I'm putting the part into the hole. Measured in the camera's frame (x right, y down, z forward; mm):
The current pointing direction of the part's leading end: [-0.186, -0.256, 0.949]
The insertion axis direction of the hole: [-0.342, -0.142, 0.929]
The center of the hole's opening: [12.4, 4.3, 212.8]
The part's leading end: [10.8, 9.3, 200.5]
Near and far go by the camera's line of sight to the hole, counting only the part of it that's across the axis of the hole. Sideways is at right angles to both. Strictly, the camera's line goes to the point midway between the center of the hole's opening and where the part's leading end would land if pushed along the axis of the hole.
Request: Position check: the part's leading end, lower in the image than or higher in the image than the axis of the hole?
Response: Lower
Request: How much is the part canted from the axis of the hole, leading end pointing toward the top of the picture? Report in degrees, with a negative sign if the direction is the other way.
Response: 10
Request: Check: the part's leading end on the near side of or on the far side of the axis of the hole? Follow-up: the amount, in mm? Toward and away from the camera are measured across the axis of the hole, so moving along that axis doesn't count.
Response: 4.1 mm to the near side
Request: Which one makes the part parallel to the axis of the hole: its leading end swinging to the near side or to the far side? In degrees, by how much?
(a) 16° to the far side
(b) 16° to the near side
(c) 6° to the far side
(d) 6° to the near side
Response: d
